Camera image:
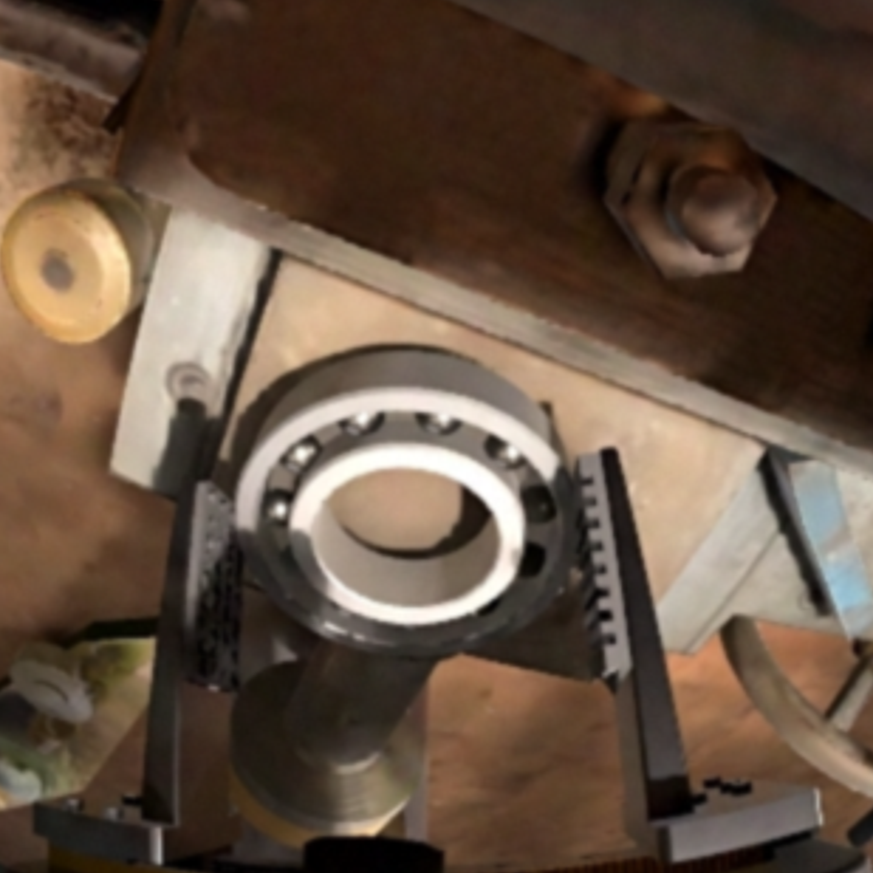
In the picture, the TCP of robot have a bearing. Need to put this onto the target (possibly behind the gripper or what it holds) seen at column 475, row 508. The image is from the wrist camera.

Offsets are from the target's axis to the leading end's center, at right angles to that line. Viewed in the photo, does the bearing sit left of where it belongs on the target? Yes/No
Yes

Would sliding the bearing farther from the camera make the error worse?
No

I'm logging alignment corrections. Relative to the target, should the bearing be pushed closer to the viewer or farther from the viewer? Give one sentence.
It should be pushed farther from the viewer.

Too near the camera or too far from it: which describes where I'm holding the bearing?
Too near the camera.
